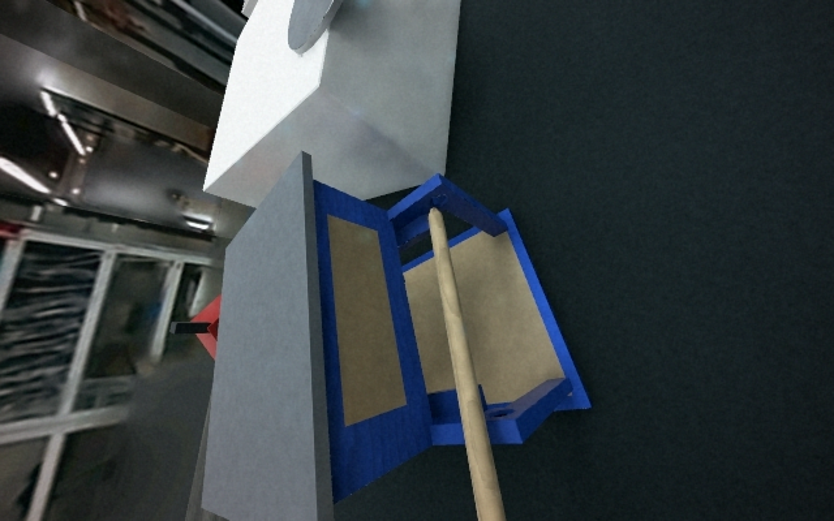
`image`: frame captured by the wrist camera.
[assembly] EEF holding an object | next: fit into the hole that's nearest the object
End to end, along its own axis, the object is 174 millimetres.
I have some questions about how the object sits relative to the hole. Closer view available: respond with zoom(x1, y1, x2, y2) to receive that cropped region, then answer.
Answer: zoom(340, 150, 480, 290)
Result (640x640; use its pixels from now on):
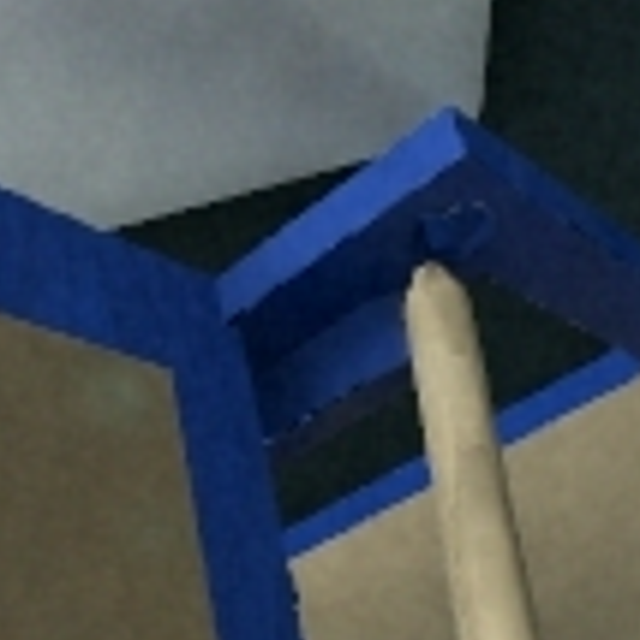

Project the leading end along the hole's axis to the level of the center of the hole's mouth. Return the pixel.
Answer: [424, 251]

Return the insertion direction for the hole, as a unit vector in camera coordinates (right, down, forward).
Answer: [-0.21, -0.90, 0.38]

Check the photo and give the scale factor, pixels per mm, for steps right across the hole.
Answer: 7.7

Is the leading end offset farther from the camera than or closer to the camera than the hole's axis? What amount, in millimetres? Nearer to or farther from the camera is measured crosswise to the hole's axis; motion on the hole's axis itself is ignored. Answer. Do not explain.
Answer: 2.5 mm farther

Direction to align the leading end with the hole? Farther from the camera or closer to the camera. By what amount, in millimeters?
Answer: 2.5 mm closer

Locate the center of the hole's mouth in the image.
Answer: [450, 232]

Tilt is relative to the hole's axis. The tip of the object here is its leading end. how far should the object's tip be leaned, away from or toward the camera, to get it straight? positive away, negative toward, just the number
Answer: -12°

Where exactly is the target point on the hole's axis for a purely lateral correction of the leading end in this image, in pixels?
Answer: [456, 251]

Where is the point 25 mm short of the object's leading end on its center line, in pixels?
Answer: [457, 419]

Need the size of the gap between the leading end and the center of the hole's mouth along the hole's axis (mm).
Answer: 3.2

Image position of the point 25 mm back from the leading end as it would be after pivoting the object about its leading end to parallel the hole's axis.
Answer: [477, 436]

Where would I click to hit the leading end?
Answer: [429, 271]

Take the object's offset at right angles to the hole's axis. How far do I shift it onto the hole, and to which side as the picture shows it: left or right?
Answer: 4.0 mm to the right

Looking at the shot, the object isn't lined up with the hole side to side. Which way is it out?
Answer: Left

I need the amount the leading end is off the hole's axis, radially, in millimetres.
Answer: 4.7
